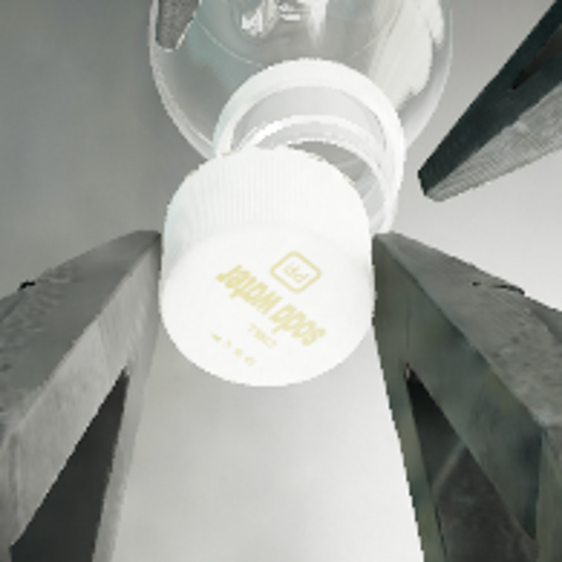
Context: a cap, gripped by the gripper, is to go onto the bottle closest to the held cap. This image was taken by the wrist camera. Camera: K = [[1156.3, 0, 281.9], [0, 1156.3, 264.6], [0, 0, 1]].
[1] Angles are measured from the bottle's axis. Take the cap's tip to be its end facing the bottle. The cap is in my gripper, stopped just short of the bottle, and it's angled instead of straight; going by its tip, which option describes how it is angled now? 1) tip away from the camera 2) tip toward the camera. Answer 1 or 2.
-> 2
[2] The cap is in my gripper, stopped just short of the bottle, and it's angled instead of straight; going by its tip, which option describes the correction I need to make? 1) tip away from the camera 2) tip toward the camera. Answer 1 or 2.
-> 1
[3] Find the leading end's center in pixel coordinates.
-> (266, 232)
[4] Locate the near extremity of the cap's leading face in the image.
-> (263, 143)
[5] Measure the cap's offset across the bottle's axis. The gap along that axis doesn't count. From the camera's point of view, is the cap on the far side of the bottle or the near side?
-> The far side
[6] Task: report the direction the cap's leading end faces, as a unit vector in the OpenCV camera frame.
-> [-0.01, -0.60, 0.80]
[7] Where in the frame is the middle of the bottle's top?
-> (312, 208)
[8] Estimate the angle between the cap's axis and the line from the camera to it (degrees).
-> 35.0°
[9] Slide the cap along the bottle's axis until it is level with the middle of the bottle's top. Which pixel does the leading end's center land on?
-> (267, 225)
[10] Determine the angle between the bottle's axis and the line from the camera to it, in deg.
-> 25.1°
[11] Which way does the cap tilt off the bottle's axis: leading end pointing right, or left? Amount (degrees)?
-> Left, 0.1°
